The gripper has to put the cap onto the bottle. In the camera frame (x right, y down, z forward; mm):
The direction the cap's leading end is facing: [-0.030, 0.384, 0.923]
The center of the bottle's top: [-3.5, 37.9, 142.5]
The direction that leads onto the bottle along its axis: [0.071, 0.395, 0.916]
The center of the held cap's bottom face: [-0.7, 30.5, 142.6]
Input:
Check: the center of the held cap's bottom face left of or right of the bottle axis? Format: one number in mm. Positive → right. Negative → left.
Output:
3.0

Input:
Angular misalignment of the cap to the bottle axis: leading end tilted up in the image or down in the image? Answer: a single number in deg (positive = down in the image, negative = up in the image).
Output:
-1

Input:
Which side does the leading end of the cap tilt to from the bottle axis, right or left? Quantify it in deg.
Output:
6 degrees left

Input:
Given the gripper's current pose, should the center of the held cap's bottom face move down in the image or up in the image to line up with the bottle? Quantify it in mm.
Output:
6.8 mm down
